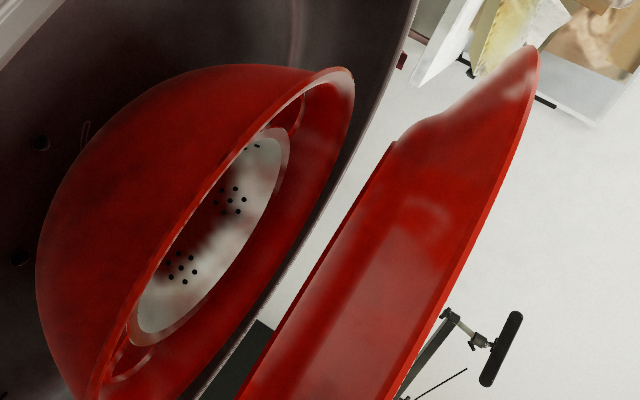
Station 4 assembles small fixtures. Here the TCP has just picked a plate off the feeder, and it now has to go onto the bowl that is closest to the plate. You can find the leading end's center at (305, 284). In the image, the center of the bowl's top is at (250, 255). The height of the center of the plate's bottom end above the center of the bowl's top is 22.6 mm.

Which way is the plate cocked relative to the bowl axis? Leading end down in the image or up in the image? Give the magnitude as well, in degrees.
Down, 1°
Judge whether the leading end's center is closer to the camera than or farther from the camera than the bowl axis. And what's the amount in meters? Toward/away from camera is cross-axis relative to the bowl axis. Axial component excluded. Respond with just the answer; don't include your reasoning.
Farther, 0.029 m
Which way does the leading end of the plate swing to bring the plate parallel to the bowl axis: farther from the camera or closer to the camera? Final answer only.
Farther
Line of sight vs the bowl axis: 78°
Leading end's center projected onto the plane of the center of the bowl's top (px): (264, 258)
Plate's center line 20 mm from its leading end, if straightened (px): (343, 308)
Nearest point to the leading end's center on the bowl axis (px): (297, 286)
